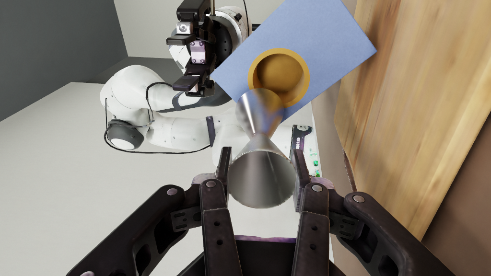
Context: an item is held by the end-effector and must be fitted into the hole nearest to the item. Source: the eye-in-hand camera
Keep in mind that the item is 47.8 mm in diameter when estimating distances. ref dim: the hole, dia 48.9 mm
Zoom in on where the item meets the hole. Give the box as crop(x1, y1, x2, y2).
crop(160, 0, 400, 240)
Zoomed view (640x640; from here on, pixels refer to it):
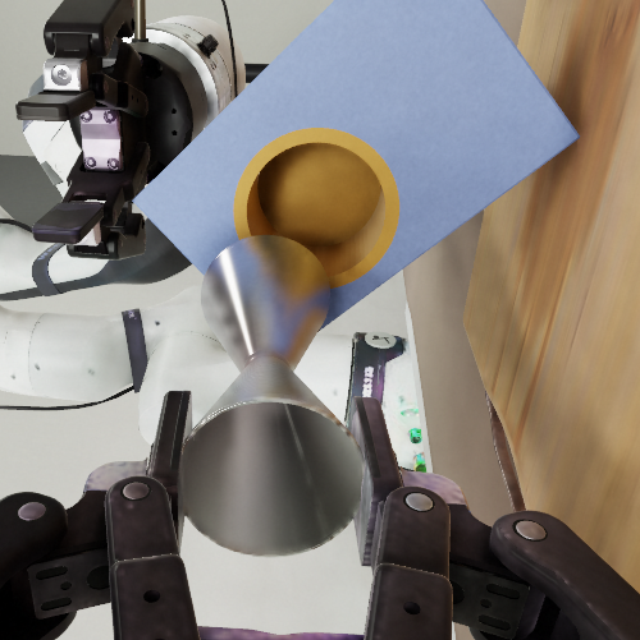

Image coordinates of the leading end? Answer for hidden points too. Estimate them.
(265, 297)

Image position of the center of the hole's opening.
(314, 213)

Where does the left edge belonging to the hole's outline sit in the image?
(247, 200)

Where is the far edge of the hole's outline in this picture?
(301, 276)

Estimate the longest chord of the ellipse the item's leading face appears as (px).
129 px

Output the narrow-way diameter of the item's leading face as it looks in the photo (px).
121 px

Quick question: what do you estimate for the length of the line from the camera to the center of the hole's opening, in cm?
25.3 cm

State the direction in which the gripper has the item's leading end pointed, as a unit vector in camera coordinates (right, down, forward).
[0.04, -0.44, 0.90]

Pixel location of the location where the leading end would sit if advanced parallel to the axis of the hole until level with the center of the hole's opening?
(267, 290)

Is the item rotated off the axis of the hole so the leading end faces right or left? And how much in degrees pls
Left, 6 degrees

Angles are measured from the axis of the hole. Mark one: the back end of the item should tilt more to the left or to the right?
left

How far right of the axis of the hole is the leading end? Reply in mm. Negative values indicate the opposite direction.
-11.5

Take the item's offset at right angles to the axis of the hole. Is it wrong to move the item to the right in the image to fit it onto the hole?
No

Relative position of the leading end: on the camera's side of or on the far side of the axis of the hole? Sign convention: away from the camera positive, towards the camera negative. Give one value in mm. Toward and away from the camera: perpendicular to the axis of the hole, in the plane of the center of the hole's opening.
32.3

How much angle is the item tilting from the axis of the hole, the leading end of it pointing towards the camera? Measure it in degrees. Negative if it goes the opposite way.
-3

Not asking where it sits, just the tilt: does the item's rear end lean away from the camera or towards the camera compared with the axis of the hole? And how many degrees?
Towards, 3 degrees

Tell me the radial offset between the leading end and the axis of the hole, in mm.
34.3 mm
